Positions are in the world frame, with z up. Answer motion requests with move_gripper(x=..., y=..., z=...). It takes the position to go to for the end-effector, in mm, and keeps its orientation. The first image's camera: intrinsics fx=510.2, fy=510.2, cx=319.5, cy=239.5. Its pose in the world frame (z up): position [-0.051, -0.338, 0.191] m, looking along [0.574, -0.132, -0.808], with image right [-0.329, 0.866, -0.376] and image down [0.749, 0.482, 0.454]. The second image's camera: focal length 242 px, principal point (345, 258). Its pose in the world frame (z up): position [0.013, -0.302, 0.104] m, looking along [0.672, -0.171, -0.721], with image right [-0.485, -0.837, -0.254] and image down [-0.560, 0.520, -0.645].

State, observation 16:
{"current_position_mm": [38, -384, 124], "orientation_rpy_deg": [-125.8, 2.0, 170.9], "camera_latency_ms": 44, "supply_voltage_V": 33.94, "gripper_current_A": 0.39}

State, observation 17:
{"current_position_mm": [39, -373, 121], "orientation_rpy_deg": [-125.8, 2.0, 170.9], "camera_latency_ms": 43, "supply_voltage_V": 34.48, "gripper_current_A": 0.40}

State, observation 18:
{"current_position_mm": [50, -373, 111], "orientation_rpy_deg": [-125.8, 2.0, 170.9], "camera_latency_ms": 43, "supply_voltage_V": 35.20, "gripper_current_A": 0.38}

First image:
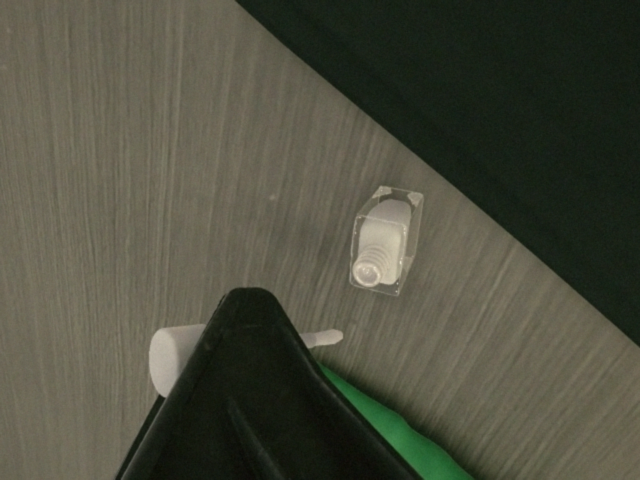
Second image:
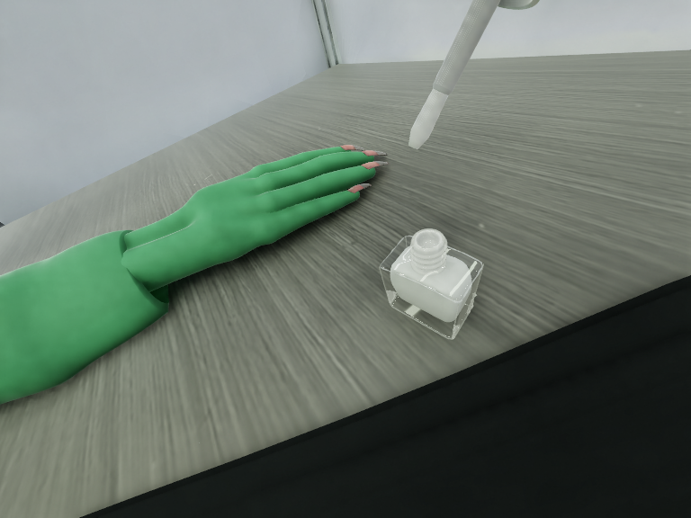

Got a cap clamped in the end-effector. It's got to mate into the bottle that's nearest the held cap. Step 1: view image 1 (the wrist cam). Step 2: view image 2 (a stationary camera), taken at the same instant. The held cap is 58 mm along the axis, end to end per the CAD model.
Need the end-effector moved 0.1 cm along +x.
move_gripper(x=51, y=-373, z=111)
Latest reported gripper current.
0.38 A
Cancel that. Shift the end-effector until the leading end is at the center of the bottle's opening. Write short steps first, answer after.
Now at [50, -373, 111]
Move by [-2, -3, -31]
x: 50 - 2 = 48
y: -373 - 3 = -376
z: 111 - 31 = 80
Answer: move_gripper(x=48, y=-376, z=80)
